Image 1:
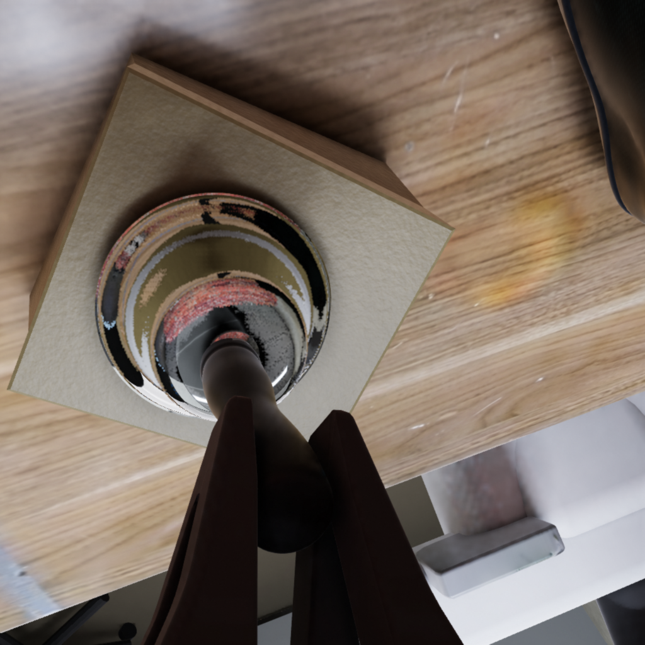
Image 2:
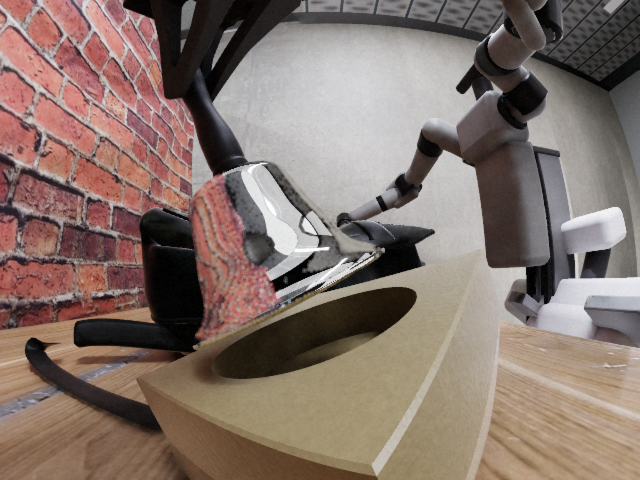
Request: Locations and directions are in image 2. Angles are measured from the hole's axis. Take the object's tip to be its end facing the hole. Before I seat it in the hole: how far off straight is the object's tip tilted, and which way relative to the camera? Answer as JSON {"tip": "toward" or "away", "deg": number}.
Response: {"tip": "toward", "deg": 4.8}

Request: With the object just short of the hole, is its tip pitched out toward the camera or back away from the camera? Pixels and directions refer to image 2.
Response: Out toward the camera

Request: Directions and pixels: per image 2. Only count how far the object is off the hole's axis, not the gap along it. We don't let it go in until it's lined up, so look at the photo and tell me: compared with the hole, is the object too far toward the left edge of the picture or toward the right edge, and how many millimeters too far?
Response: Toward the left edge, 4.1 mm

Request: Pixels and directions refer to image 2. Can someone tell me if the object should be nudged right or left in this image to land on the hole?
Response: It should be nudged right.

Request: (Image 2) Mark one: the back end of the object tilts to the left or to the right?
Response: left

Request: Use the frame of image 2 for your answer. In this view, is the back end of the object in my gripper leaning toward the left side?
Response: Yes

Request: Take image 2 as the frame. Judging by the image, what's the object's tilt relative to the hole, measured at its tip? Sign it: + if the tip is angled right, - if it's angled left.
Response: 7.3°
